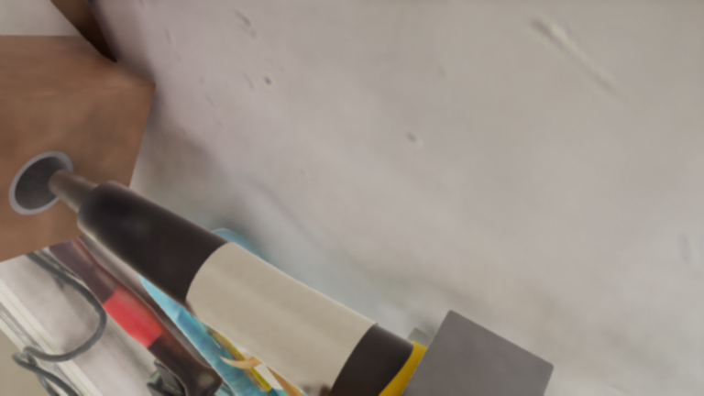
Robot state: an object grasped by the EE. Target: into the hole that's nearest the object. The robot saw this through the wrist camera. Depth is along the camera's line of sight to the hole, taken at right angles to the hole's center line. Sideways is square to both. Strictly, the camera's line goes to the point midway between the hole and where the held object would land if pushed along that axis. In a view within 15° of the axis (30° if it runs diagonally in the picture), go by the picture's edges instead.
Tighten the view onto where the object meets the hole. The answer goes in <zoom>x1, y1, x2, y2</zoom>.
<zoom>0, 70, 260, 330</zoom>
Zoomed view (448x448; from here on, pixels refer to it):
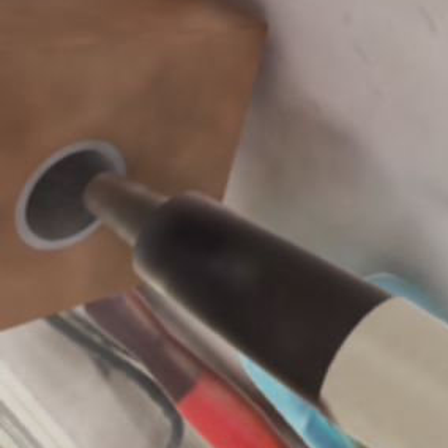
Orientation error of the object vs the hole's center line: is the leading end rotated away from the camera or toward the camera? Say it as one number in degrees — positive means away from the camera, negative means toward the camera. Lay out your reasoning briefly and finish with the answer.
Leading end at (101, 190)
50 mm back along its center line: (399, 379)
If it were straight, that would be at (386, 393)
The difference has a component of 3.0 px away from the camera
At about 3.1 px/mm, that's 3.0 / 3.1 = 1.0 mm
Its tail end leans asin(1.0 / 50) = 1° that way, so its leading end points toward the camera
=> -1
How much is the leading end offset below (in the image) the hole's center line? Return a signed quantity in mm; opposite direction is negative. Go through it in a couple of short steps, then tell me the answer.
Leading end at (101, 190), hole at (72, 195)
Gap along the axis ≈ 4.8 mm
Pushed straight in, it lands at (77, 173)
Its miss has a component of 20.6 px up in the image
Scale that way ≈ 7.67 px/mm
Offset = 20.6 / 7.67 = 2.7 mm
=> -2.7
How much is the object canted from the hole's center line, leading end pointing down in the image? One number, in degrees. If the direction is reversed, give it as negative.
3
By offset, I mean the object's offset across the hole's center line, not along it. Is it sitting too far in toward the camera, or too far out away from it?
Too far in toward the camera
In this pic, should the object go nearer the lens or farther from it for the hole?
Farther
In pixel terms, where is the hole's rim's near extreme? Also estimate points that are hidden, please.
(42, 174)
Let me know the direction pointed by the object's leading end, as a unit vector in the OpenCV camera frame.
[-0.84, -0.46, 0.27]
